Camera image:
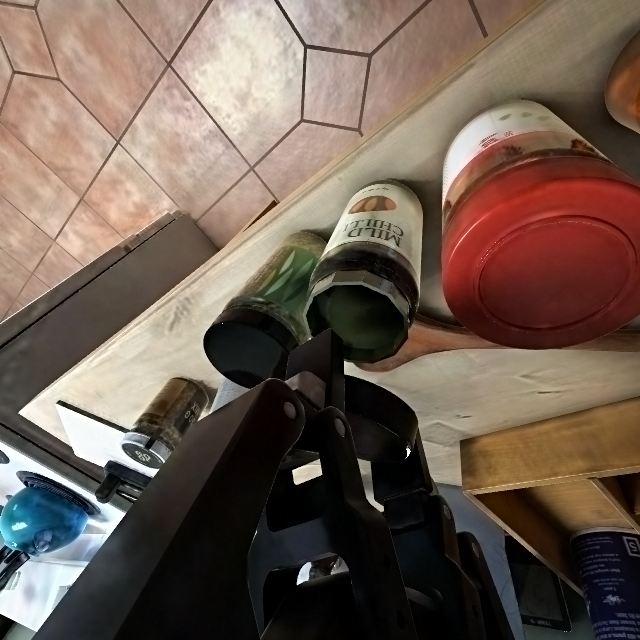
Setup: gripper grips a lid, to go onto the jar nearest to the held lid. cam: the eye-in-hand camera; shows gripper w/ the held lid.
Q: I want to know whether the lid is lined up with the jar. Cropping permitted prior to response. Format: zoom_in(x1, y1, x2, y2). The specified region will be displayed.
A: zoom_in(190, 180, 470, 460)
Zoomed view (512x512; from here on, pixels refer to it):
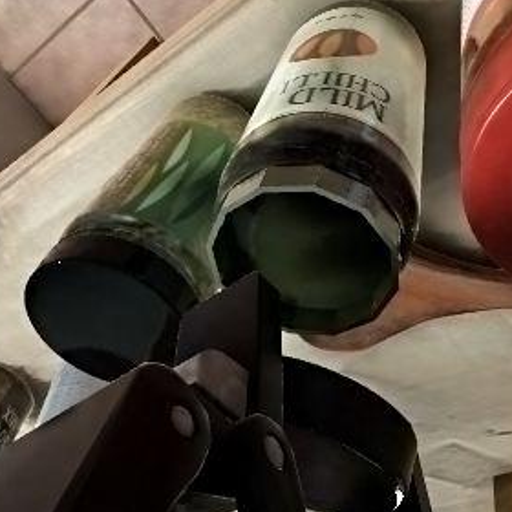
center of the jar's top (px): (300, 267)
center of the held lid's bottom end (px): (301, 415)
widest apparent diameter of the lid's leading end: 234 px
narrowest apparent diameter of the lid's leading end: 95 px
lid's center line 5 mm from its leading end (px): (294, 436)
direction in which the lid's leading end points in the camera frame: [0.34, -0.74, 0.57]
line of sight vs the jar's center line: 41°
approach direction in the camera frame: [0.25, -0.62, 0.74]
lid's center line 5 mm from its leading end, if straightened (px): (296, 434)
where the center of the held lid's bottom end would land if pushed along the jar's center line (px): (317, 342)
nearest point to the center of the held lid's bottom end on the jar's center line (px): (279, 338)
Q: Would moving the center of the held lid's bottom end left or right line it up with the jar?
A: left
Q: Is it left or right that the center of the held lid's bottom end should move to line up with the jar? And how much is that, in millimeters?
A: 7.9 mm left
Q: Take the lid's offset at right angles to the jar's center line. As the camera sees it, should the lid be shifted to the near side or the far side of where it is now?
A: the near side
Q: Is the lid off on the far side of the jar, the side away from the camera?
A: Yes
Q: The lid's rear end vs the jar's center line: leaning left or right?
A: left
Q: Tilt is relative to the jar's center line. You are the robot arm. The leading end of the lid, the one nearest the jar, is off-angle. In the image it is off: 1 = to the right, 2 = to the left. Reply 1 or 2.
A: 1
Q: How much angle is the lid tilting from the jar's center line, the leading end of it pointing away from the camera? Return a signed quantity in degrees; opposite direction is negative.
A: -12
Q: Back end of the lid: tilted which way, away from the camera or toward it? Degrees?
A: Away from the camera, 12°
